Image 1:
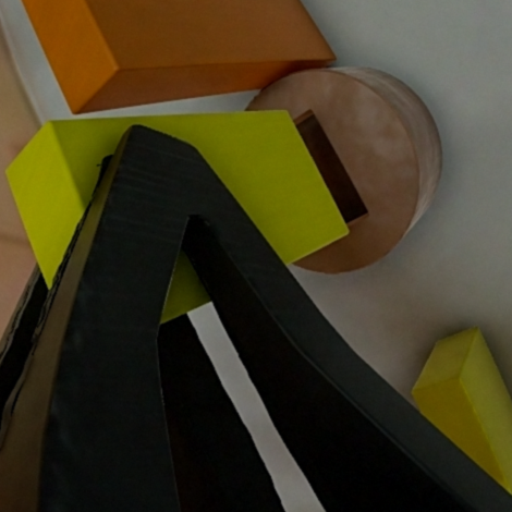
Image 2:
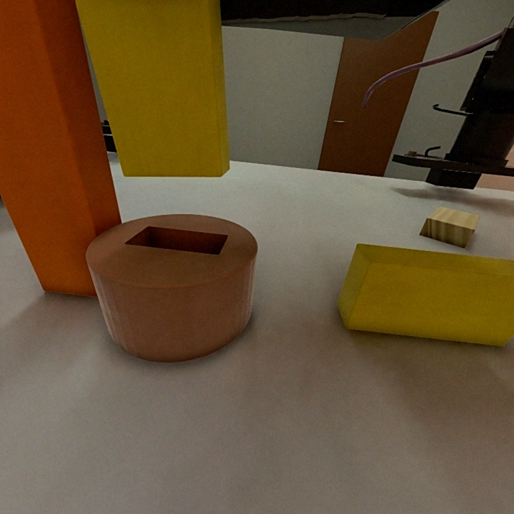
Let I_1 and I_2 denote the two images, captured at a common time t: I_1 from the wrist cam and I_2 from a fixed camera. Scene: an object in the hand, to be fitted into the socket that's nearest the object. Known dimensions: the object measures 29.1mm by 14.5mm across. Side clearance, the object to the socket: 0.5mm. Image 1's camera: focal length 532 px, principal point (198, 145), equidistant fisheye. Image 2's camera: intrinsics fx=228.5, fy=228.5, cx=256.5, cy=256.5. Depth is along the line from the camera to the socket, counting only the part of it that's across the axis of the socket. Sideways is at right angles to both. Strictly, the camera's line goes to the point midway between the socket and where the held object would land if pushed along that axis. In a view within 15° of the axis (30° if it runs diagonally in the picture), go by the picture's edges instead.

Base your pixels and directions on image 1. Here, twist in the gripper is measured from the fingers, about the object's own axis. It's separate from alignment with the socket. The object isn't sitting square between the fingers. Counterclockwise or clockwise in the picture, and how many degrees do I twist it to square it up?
Counterclockwise, 6°

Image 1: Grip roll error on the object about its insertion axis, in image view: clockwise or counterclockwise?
clockwise

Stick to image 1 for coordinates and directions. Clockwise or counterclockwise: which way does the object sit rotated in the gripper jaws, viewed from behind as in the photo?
Clockwise

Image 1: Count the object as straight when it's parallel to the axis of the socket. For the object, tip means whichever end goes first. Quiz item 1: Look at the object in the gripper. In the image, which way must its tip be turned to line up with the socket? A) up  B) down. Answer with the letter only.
A

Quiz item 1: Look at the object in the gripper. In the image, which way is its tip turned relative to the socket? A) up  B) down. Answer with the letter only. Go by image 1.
B

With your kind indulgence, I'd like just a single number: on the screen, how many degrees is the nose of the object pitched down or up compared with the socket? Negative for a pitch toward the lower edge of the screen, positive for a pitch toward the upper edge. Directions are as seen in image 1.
-5°

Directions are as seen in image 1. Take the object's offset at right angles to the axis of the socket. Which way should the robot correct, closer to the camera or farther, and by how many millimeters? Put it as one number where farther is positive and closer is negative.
+5 mm
